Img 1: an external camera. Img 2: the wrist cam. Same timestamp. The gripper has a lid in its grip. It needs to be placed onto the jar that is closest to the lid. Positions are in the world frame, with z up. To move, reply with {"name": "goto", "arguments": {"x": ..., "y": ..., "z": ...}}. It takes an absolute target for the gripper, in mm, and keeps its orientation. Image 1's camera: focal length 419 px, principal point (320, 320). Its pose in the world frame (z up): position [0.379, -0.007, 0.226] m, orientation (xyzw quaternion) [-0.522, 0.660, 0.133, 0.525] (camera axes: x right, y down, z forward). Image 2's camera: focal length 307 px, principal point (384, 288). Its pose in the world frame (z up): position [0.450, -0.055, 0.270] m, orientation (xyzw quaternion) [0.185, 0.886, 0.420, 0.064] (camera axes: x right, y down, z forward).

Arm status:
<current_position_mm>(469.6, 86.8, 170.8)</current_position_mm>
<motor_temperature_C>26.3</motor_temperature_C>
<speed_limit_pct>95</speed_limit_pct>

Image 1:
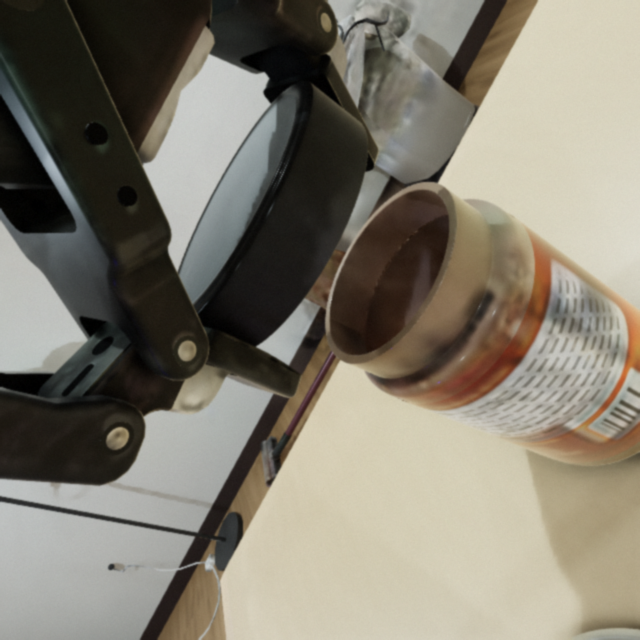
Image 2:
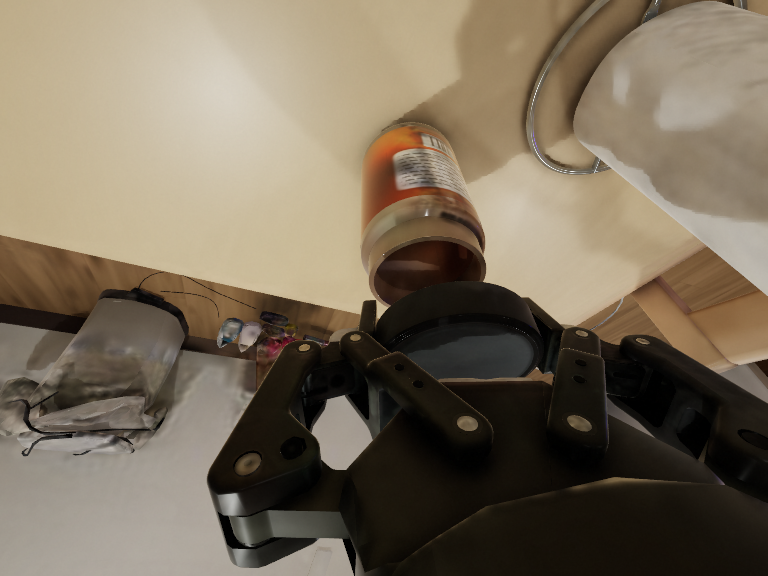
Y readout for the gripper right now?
86.8 mm

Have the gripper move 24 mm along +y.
{"name": "goto", "arguments": {"x": 469.6, "y": 110.8, "z": 170.8}}
